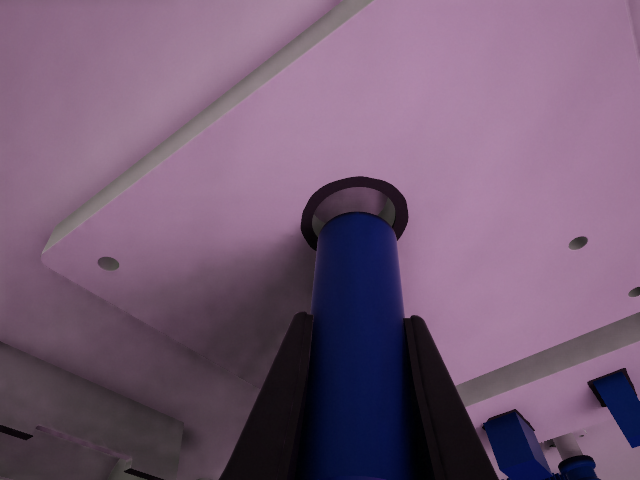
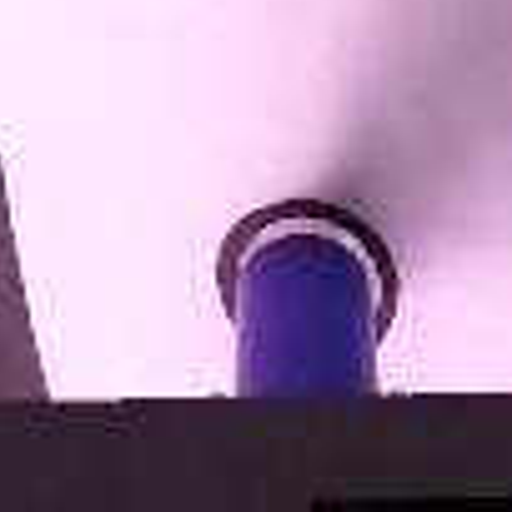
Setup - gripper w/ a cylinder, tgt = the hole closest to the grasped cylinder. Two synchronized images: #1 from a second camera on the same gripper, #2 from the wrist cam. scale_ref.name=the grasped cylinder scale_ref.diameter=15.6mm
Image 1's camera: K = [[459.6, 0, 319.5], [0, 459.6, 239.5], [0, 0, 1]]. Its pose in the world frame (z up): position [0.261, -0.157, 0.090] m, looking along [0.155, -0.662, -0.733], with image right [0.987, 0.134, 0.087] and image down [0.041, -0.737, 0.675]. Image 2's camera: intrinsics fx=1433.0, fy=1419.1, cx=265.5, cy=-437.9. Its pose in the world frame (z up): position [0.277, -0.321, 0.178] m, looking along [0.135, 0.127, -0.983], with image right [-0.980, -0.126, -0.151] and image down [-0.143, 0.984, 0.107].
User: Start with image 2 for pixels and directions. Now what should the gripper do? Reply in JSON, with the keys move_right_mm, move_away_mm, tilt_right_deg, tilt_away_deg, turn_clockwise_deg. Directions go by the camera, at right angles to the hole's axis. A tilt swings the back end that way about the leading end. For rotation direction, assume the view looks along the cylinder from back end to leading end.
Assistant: {"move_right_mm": 0.4, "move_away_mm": 1.9, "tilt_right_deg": -9, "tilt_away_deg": -1, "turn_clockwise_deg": 0}
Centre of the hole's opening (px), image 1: x=354, y=221
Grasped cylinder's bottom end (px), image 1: x=356, y=241
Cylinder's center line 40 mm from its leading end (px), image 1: x=357, y=435
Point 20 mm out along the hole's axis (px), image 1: x=370, y=297
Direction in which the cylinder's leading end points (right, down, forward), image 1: [0.06, -0.64, 0.77]
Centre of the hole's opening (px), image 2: x=308, y=285
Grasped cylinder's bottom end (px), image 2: x=303, y=291
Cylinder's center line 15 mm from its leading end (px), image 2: x=306, y=384
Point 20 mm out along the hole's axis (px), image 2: x=284, y=399
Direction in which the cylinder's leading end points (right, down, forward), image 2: [0.00, -0.16, 0.99]
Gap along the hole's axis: 4.1 mm
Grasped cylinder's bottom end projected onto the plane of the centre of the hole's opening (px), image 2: x=307, y=270
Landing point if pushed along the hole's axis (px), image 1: x=354, y=228
